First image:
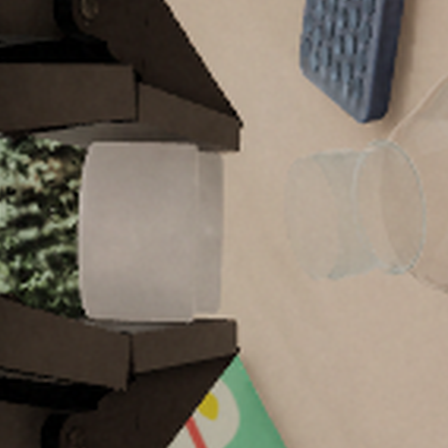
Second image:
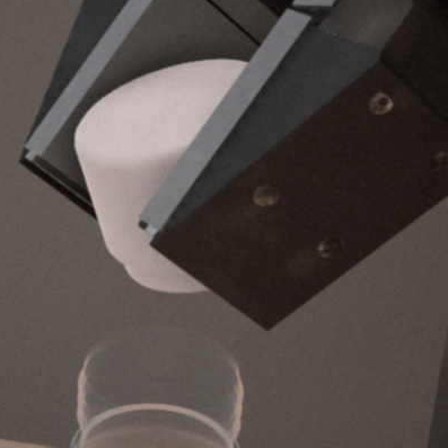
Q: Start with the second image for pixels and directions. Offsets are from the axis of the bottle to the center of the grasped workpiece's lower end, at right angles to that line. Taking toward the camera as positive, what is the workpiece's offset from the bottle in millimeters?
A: -4.2 mm
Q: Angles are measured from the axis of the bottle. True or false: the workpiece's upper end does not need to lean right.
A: false
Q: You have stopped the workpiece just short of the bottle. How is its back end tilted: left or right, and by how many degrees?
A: Left, 19°
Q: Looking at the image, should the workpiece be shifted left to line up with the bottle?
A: Yes
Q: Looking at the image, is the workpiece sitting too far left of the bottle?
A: No
